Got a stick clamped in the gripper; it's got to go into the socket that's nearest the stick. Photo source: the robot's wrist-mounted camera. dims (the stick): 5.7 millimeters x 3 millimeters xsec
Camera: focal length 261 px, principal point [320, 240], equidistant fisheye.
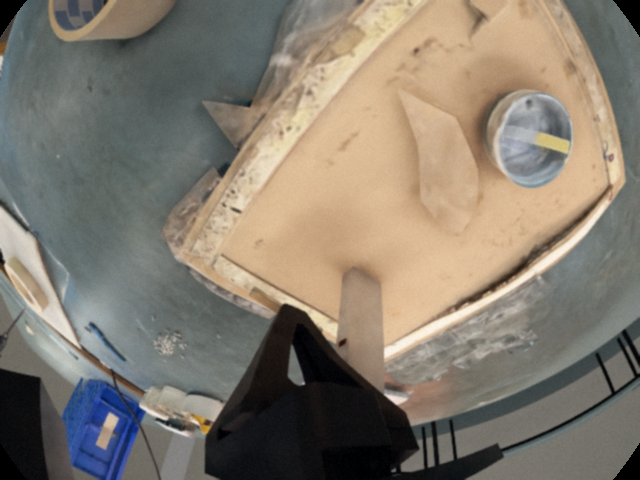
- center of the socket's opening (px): [342, 342]
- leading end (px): [320, 333]
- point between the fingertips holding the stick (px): [292, 313]
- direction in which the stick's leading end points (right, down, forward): [0.81, 0.57, 0.16]
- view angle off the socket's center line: 59 degrees
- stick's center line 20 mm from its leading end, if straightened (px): [288, 318]
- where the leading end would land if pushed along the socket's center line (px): [342, 343]
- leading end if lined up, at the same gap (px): [319, 332]
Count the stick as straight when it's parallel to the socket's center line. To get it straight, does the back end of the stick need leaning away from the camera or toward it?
Toward the camera
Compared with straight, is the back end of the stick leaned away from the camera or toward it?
Away from the camera
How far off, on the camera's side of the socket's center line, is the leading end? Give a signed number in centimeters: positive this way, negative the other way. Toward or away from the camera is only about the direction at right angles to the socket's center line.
0.06
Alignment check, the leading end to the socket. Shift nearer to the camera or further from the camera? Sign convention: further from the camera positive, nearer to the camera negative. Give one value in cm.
0.06
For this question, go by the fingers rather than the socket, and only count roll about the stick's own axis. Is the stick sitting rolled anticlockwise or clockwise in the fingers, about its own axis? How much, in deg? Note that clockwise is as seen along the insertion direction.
Can't tell exactly from this view: probably between 40 degrees clockwise and 5 degrees anticlockwise. A closer look or another angle would help.
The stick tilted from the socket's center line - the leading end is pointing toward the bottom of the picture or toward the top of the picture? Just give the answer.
down
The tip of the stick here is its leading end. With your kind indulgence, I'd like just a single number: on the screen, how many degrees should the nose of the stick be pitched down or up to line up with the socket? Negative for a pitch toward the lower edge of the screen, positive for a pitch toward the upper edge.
+5°
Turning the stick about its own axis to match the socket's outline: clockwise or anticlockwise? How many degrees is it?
Can't tell exactly from this view: probably between 47 degrees clockwise and 2 degrees clockwise. A closer look or another angle would help.
